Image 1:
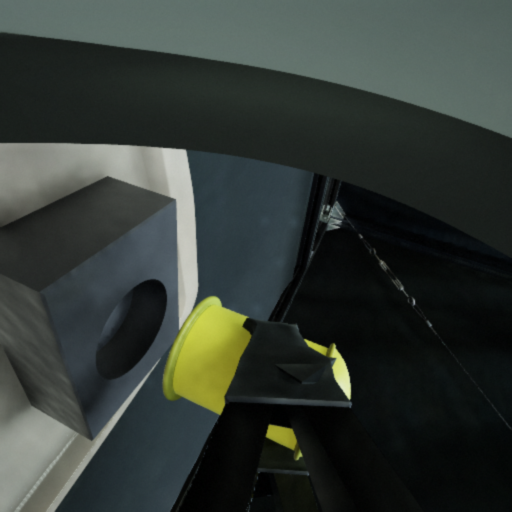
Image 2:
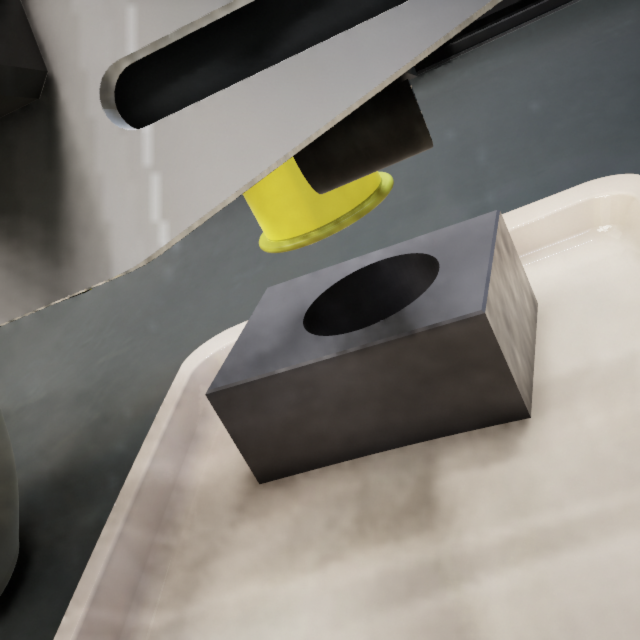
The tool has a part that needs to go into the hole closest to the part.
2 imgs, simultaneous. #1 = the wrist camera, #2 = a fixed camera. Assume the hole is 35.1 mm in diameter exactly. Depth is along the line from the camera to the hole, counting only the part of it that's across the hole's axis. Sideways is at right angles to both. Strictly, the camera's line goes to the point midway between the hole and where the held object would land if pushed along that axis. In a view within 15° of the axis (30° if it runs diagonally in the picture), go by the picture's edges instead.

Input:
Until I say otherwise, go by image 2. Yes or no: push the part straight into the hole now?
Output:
No. Move the part 1.0 mm to the right and 2.5 mm nearer to the camera. Then push it straight in.
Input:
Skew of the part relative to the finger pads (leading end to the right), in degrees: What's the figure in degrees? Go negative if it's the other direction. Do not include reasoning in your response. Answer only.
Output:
1
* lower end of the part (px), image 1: x=193, y=345
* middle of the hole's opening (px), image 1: x=135, y=328
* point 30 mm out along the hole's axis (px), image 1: x=214, y=365
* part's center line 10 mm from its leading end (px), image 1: x=221, y=357
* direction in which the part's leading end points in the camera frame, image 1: [-0.91, -0.31, 0.26]
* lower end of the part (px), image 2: x=327, y=214
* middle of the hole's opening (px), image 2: x=369, y=292
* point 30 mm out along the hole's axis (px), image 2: x=315, y=180
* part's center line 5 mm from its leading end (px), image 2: x=317, y=195
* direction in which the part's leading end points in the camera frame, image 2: [0.45, 0.82, 0.36]
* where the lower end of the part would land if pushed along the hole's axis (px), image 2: x=364, y=291
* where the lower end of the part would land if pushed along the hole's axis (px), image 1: x=139, y=321
